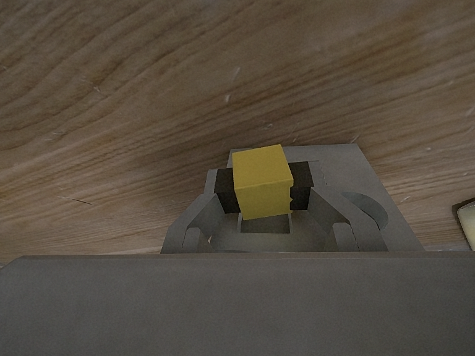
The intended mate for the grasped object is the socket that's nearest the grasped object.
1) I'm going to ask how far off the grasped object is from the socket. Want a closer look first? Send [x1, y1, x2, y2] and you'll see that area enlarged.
[220, 140, 330, 250]
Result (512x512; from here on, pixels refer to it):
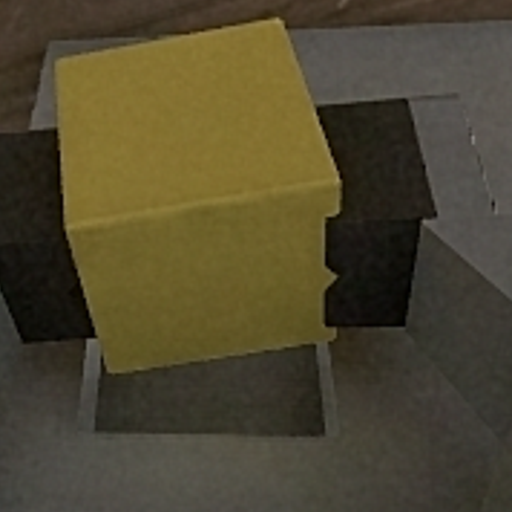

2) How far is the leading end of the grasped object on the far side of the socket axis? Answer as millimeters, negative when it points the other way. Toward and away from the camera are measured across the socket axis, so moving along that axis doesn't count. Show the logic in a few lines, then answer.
Leading end at (203, 269), socket at (205, 330)
Gap along the axis ≈ 8.9 mm
Pushed straight in, it lands at (205, 318)
Its miss has a component of 12.0 px further from the camera
Scale that way ≈ 6.5 px/mm
Offset = 12.0 / 6.5 = 1.8 mm
=> 1.8

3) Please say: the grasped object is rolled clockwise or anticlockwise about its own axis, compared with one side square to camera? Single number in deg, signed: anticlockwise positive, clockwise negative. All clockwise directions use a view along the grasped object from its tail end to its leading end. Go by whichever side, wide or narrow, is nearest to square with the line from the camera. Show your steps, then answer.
Across its leading end, its midline runs from (99, 286) to (310, 251)
Square to the camera, that would run from (99, 282) to (311, 255)
So it's rolled about 3° anticlockwise
=> 3

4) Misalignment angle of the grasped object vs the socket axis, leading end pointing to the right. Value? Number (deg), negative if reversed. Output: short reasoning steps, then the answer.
Leading end at (203, 269)
20 mm back along its center line: (187, 146)
If it were straight, that would be at (198, 135)
The difference has a component of 11.7 px to the left
At about 9.96 px/mm, that's 11.7 / 9.96 = 1.2 mm
Its tail end leans asin(1.2 / 20) = 3° that way, so its leading end points to the right
=> 3

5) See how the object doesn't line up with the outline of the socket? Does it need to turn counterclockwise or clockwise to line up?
clockwise

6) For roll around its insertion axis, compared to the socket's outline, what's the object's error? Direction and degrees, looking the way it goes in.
Counterclockwise 9°

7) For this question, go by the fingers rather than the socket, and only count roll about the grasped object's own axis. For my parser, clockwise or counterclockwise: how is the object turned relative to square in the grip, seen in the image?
counterclockwise

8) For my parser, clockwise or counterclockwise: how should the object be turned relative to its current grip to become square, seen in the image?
clockwise

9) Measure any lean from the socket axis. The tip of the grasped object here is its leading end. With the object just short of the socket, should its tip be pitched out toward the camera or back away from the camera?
Out toward the camera

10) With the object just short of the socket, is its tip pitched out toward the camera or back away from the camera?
Back away from the camera

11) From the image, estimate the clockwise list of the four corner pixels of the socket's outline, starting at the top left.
(97, 246), (315, 243), (340, 437), (76, 432)

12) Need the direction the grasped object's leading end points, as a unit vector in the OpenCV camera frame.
[0.18, 0.68, 0.71]

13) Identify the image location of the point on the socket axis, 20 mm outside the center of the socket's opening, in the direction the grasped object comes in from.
(199, 211)

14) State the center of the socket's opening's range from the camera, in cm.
11.4 cm

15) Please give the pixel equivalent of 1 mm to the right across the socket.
8.3
